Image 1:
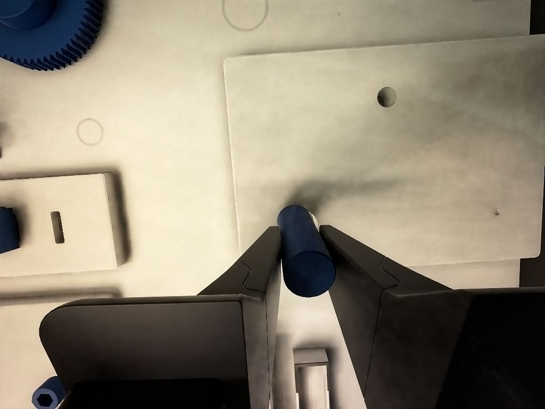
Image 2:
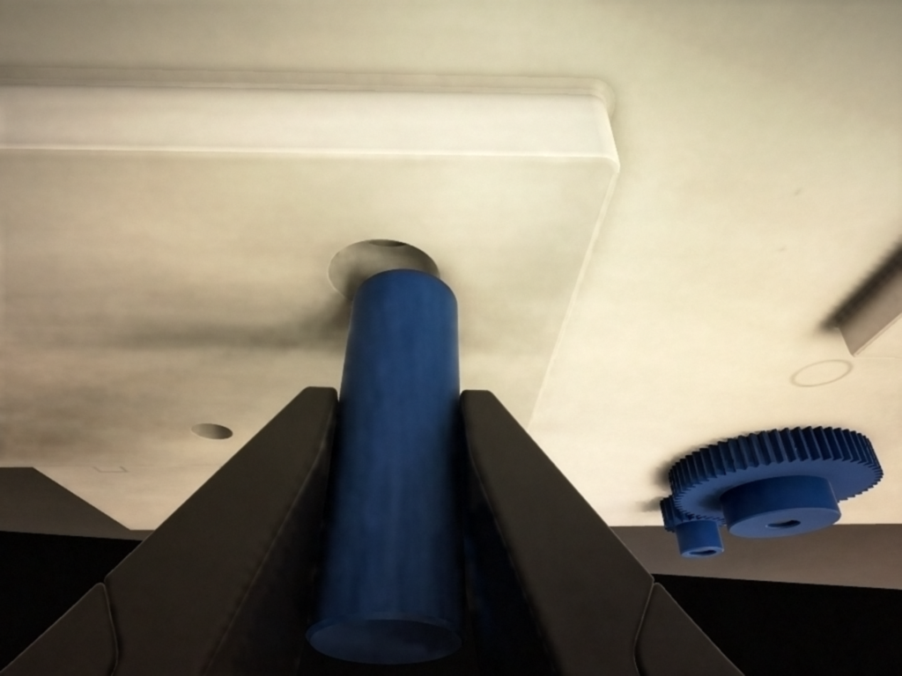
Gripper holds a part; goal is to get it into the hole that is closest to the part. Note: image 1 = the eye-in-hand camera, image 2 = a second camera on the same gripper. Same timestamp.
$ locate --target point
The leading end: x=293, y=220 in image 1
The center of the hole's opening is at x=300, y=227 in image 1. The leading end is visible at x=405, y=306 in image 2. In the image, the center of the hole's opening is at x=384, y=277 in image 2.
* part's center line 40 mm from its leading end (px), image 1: x=305, y=261
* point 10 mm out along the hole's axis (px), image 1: x=302, y=231
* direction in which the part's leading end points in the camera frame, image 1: [-0.02, -0.29, 0.96]
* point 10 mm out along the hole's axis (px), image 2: x=381, y=331
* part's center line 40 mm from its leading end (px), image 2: x=391, y=556
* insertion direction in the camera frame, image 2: [-0.02, -0.84, 0.54]
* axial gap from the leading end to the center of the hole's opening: 3 mm
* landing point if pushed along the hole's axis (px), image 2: x=405, y=292
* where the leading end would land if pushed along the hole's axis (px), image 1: x=293, y=219
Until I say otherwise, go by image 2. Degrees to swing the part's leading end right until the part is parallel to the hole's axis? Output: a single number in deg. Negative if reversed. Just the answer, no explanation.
-1
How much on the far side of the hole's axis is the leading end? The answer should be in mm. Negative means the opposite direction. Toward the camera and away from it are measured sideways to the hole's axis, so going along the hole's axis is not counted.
+4
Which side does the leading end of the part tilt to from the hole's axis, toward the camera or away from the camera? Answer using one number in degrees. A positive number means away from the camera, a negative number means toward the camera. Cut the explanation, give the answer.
+10
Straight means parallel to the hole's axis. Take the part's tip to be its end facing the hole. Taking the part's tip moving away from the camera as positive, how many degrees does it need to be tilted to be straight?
-10°
